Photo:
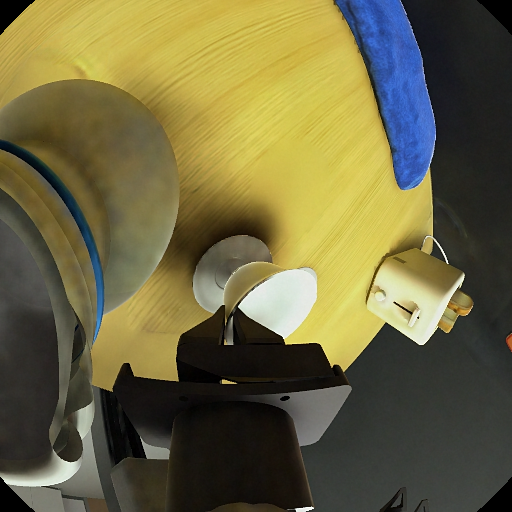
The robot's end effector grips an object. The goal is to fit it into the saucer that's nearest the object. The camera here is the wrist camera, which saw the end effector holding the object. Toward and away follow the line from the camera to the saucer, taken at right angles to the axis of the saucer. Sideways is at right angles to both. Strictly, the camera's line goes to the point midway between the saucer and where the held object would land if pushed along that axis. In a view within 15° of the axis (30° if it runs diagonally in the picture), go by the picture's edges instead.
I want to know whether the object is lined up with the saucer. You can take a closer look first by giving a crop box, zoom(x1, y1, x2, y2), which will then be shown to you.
zoom(150, 190, 320, 360)
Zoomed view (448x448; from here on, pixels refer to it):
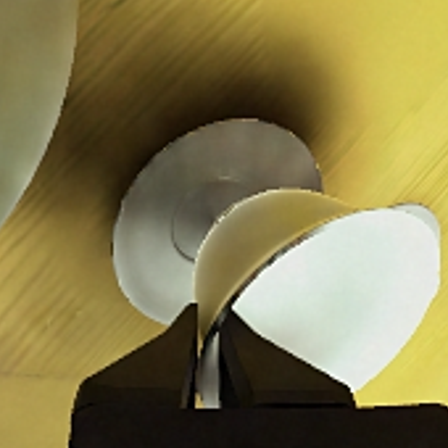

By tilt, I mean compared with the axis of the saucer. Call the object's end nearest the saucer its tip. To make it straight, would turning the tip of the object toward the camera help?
No

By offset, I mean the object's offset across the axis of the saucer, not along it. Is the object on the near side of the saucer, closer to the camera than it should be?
Yes

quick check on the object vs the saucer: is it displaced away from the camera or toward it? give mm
toward the camera, 6 mm

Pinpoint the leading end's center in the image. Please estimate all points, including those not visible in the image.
(249, 237)

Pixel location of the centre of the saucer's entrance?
(226, 232)

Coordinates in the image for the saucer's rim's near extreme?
(160, 164)

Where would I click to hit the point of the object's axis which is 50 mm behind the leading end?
(325, 328)

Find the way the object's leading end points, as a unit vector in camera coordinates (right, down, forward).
[-0.50, -0.48, 0.72]

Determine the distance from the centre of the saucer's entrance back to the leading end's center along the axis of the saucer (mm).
19 mm

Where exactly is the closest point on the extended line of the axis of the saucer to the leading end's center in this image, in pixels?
(249, 255)

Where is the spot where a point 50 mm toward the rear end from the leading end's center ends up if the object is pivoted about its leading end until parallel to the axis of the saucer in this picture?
(327, 315)

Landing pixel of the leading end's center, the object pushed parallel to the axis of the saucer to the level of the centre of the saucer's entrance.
(226, 214)
